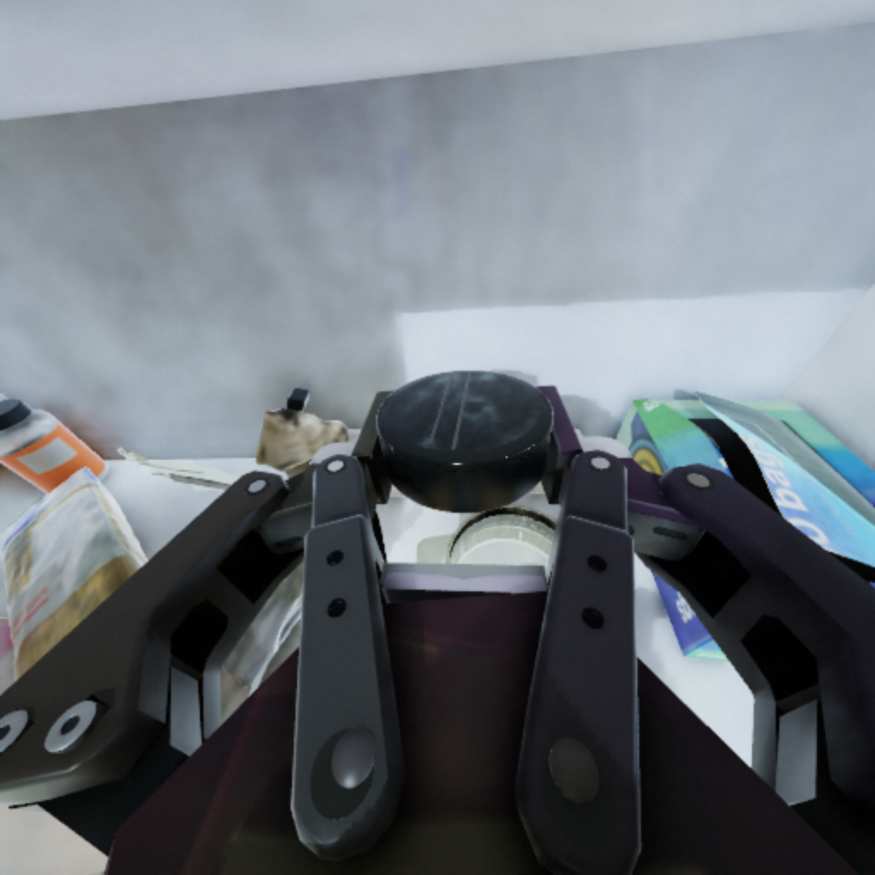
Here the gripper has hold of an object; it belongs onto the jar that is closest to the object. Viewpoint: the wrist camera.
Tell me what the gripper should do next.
Swing the object's upper end 7° to the near side, pivoting on its bottom. Shift the object 20 mm right and 26 mm to the near side. Then push it straight on.
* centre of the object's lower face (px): (464, 453)
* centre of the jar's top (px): (516, 565)
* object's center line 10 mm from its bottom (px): (463, 429)
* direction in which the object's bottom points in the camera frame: [0.08, 0.81, 0.59]
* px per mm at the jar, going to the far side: 2.9
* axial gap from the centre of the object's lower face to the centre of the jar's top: 25 mm
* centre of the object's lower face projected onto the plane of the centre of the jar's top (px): (465, 496)
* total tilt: 7°
